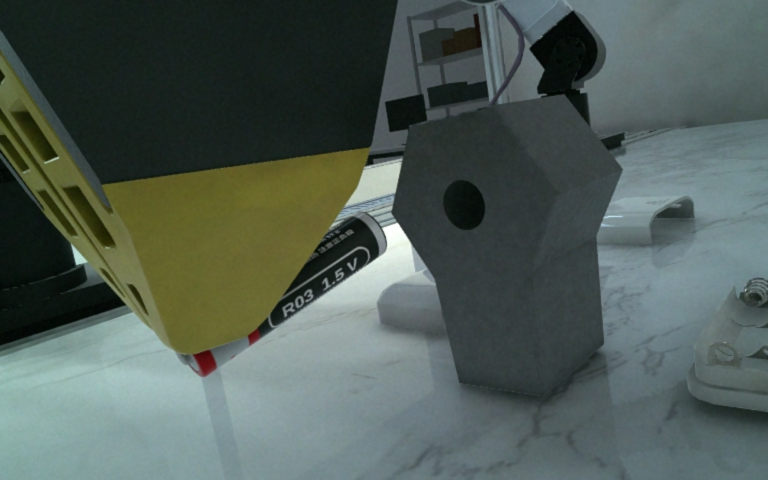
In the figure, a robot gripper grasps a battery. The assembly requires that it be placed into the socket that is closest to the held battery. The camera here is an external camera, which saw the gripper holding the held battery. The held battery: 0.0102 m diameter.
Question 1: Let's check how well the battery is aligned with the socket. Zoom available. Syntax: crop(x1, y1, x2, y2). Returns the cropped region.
crop(230, 130, 550, 450)
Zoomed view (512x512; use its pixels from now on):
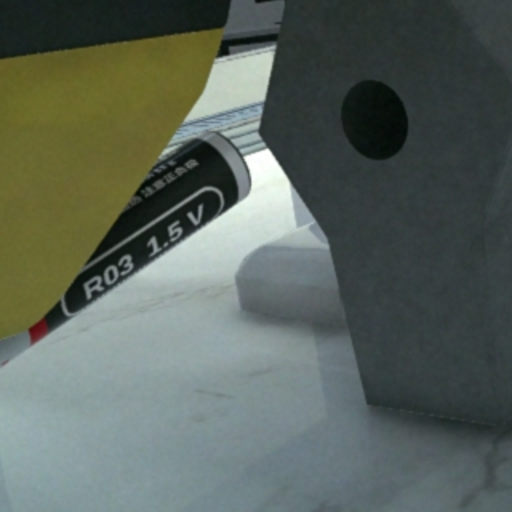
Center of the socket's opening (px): (373, 120)
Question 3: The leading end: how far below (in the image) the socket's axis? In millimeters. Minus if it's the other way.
-0.9
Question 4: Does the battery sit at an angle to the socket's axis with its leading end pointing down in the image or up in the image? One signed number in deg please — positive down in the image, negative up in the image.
-13
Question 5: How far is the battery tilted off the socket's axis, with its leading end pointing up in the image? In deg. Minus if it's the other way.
13
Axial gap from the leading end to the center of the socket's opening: 27.9 mm
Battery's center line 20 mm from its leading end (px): (105, 242)
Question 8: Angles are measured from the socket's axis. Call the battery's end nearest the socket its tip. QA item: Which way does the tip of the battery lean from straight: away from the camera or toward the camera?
The tip leans 12° toward the camera.
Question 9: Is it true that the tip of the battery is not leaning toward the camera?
No
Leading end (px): (227, 162)
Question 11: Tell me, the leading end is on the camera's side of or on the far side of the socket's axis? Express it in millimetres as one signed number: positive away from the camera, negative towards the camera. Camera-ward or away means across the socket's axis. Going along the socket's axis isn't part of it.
3.0
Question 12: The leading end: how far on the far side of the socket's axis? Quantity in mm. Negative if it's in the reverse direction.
3.0
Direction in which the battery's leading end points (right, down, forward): [0.71, -0.48, 0.52]
